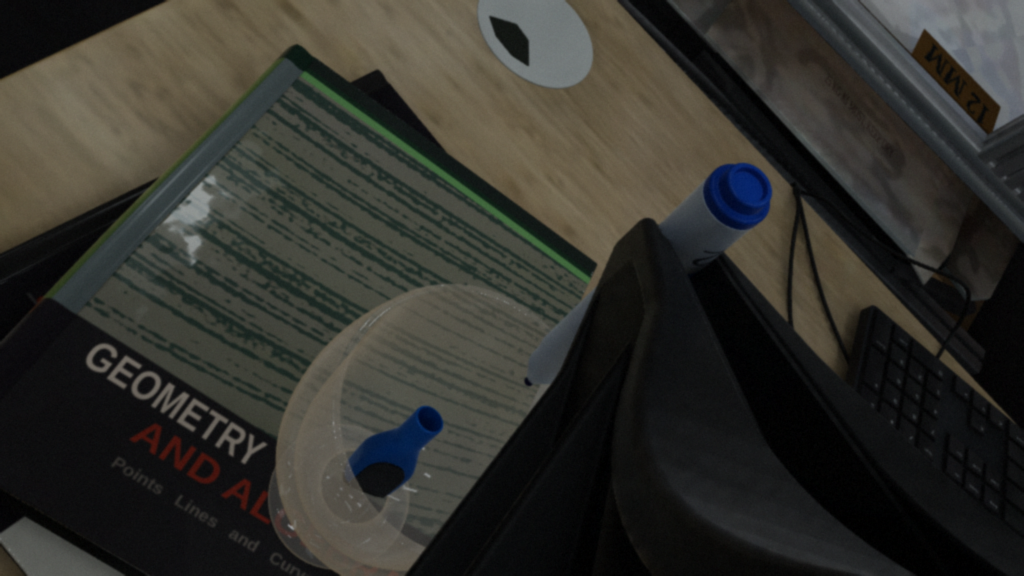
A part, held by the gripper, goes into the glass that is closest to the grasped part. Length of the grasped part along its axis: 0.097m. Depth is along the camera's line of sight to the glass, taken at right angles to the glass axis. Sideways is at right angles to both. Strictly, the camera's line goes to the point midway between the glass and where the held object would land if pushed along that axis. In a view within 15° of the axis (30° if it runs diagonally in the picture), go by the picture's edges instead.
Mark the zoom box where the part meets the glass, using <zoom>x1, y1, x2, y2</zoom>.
<zoom>200, 66, 710, 576</zoom>
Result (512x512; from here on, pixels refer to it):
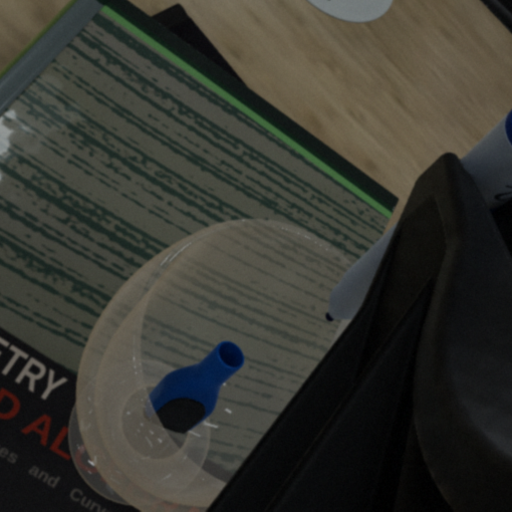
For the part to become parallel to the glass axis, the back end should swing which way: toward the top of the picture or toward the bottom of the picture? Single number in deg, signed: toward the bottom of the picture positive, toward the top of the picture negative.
+5
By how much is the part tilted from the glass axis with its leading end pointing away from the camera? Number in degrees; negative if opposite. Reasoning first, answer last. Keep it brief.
Leading end at [329, 317]
50 mm back along its center line: [415, 241]
If it were straight, that would be at [448, 246]
The difference has a component of 23.5 px nearer to the camera
At about 3.9 px/mm, that's 23.5 / 3.9 = 6.0 mm
Its back end leans asin(6.0 / 50) = 7° that way, so its leading end points further from the camera
Answer: +7
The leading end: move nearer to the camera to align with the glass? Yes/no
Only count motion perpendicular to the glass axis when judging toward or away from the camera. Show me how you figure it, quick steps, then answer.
Leading end at [329, 317], glass at [274, 352]
Gap along the axis ≈ 30.4 mm
Pushed straight in, it lands at [277, 348]
Its miss has a component of 4.5 px further from the camera
Scale that way ≈ 3.23 px/mm
Offset = 4.5 / 3.23 = 1.4 mm
Answer: Yes
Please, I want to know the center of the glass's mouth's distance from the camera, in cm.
22.6 cm
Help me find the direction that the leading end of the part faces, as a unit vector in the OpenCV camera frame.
[-0.31, 0.39, 0.86]
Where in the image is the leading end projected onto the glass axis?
[325, 321]
